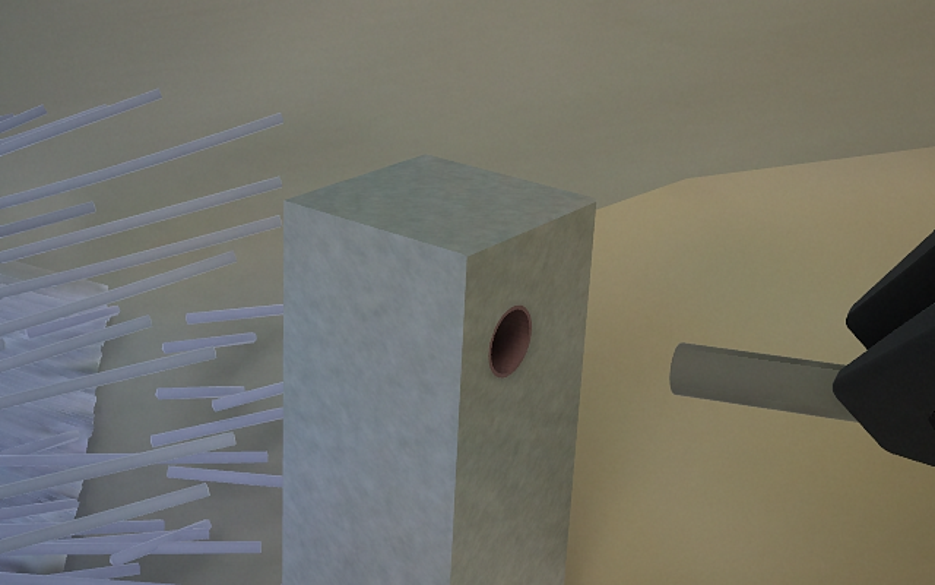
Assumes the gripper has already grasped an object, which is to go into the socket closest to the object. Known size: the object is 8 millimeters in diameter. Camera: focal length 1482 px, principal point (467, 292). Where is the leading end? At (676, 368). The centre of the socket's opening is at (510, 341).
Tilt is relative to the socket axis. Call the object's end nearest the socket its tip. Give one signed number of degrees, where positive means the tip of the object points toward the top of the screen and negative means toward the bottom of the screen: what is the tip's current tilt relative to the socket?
-9

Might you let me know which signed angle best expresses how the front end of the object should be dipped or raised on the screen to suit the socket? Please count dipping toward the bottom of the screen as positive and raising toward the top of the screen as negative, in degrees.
-9°

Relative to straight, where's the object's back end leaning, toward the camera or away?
It's leaning away from the camera.

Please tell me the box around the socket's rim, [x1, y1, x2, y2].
[491, 309, 529, 373]

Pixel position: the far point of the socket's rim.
(526, 346)

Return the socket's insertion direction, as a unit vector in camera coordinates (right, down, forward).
[-0.81, -0.25, 0.54]

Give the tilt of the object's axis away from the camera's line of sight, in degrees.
76

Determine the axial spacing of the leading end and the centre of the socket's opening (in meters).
0.0290

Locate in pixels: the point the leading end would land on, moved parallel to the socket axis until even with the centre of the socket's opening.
(518, 317)

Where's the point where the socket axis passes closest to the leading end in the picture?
(667, 393)

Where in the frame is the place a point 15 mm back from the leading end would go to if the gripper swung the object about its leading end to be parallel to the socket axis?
(766, 397)
